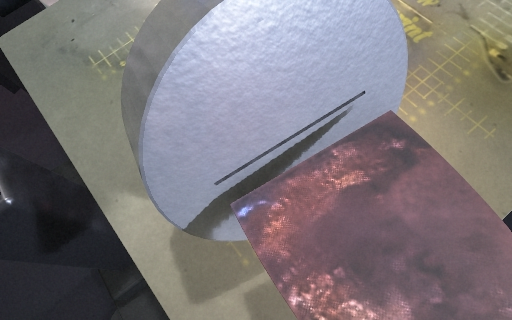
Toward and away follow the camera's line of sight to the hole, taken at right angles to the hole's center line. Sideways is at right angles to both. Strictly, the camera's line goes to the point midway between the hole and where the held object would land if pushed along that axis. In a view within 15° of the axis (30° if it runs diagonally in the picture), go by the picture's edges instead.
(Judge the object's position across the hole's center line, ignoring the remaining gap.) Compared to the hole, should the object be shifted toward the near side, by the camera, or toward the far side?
Toward the near side, 3.4 mm.
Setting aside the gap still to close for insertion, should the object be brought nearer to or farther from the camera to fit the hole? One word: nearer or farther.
nearer
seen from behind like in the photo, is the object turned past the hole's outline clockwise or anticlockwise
anticlockwise
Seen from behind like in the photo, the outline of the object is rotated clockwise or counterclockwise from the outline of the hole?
counterclockwise
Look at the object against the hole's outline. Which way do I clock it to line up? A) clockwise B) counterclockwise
A
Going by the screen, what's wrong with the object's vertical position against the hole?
It's low
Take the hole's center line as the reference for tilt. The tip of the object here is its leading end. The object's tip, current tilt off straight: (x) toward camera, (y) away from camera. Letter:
y
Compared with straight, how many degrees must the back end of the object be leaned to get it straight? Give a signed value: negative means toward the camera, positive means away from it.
+2°
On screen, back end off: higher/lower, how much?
Lower, 5°
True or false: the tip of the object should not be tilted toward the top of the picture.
True
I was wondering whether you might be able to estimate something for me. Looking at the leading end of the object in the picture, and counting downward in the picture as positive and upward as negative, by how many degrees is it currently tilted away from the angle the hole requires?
-5°
